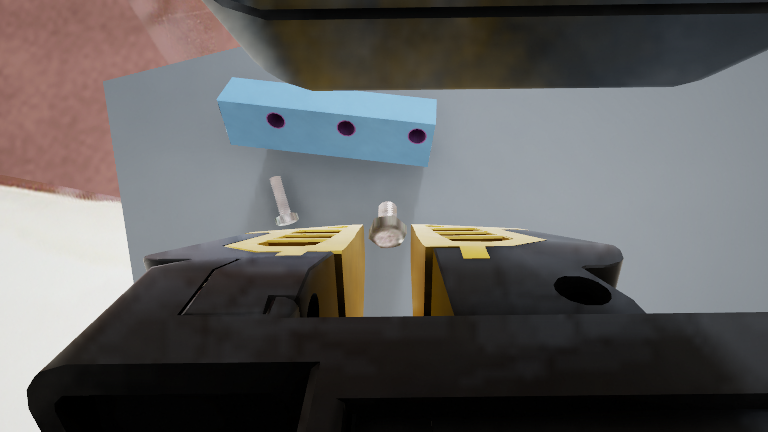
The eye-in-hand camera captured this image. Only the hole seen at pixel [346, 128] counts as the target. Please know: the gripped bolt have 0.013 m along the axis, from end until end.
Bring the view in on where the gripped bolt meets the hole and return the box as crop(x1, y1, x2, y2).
crop(290, 90, 490, 290)
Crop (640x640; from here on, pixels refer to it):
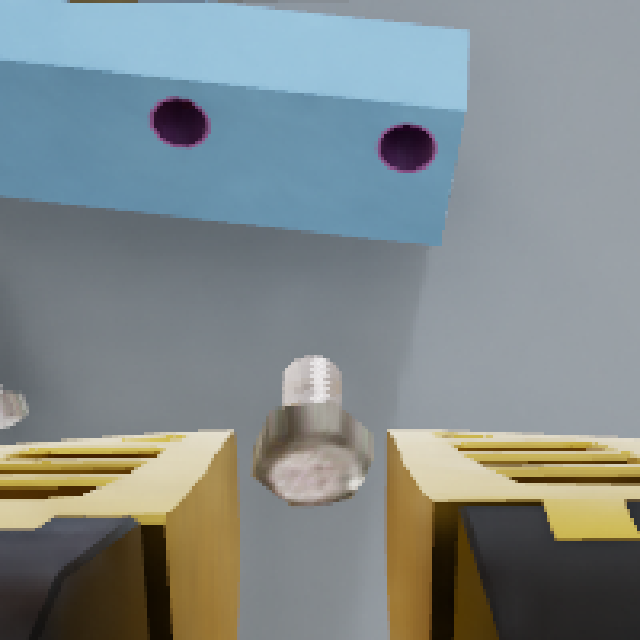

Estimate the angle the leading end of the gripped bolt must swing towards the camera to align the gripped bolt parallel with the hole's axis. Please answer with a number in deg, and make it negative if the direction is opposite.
6.1

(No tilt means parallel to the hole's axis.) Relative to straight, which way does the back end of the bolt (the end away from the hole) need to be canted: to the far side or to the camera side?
Far side

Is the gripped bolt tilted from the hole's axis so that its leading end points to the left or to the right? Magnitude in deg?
Left, 4.5°

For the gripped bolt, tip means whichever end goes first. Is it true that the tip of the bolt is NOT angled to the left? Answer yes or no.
no

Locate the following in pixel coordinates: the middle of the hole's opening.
(179, 123)

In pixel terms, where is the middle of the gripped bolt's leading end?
(312, 378)

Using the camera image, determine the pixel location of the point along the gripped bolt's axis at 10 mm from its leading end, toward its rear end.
(312, 449)

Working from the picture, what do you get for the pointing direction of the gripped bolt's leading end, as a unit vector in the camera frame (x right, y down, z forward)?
[0.01, -0.70, 0.72]

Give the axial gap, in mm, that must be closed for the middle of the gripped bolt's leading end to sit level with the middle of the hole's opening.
39 mm

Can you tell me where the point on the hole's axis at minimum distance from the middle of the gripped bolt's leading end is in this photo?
(113, 355)

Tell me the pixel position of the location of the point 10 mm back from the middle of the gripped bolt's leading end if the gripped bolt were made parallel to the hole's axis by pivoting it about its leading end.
(301, 455)

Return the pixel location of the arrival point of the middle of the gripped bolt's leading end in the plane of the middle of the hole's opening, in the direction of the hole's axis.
(344, 141)

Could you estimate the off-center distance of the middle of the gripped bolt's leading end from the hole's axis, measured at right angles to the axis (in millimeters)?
20 mm
